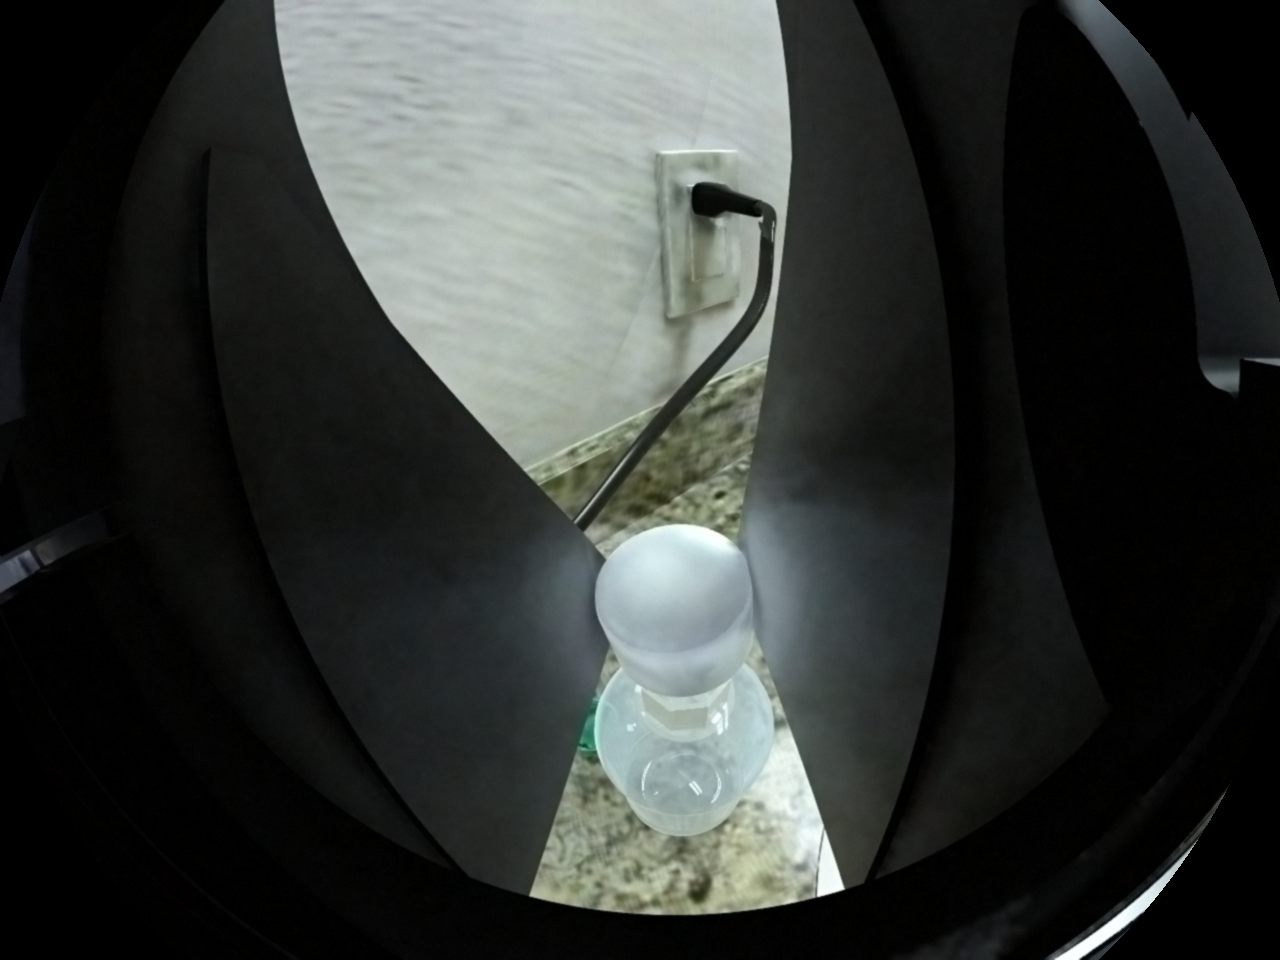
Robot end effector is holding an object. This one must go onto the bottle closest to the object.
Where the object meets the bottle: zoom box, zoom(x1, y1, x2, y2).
zoom(560, 520, 800, 760)
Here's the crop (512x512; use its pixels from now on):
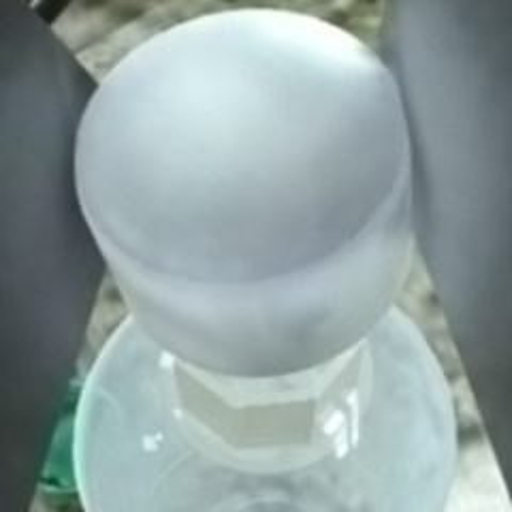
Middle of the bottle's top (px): (265, 316)
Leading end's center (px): (262, 241)
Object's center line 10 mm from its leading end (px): (250, 187)
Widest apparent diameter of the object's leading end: 299 px
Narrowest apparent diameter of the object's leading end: 254 px
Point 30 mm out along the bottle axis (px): (264, 174)
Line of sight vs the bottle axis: 25°
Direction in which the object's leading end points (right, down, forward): [0.19, 0.74, 0.65]
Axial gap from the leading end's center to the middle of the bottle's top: 21 mm
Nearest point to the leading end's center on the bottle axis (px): (264, 227)
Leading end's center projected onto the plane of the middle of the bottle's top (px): (263, 328)
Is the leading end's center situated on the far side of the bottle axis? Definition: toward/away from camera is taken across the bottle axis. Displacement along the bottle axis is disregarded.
No
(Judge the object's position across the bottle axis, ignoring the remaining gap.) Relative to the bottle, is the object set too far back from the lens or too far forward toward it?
Too far forward toward the lens, 2 mm.
